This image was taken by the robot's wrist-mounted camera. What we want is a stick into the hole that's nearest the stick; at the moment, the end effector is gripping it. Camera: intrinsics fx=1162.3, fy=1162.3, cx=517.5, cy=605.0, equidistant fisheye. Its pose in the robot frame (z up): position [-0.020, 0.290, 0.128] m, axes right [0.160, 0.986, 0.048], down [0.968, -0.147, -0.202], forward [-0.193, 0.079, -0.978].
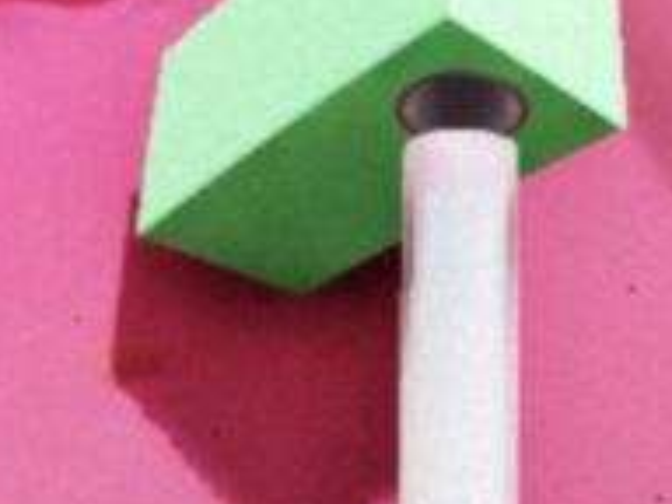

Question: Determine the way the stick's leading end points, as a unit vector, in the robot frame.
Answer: [-0.96, 0.14, 0.24]

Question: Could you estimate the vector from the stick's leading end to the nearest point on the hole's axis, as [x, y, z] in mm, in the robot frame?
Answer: [0.0, 0.1, -1.7]

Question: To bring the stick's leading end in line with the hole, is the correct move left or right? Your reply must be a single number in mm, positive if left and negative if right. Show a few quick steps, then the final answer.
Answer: Leading end at (460, 149), hole at (461, 110)
Gap along the axis ≈ 5.6 mm
Pushed straight in, it lands at (461, 99)
Its miss has a component of 1.0 px left
Scale that way ≈ 10.89 px/mm
Offset = 1.0 / 10.89 = 0.1 mm
So: -0.1

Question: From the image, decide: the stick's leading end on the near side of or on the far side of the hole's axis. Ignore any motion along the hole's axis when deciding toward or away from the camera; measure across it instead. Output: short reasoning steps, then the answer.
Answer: Leading end at (460, 149), hole at (461, 110)
Gap along the axis ≈ 5.6 mm
Pushed straight in, it lands at (461, 99)
Its miss has a component of 10.9 px to the near side
Scale that way ≈ 6.26 px/mm
Offset = 10.9 / 6.26 = 1.7 mm
So: near side

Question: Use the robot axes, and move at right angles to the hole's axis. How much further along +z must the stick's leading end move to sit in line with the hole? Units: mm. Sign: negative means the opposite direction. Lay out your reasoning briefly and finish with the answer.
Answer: Move right ≈ 0.1 mm, along [0.15, 0.99, 0.00]
Move to the far side ≈ 1.7 mm, along [0.00, 0.00, -1.00]
z: 0.1 × 0.0 + 1.7 × -1.0 = -1.7 mm
So: -1.7

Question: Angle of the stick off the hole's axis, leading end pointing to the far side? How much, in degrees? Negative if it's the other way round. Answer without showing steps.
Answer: -14

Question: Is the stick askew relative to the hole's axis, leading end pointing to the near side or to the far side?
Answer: near side
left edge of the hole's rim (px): (403, 110)
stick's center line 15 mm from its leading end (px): (459, 310)
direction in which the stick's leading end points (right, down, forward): [0.00, -1.00, -0.04]
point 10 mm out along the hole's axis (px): (461, 200)
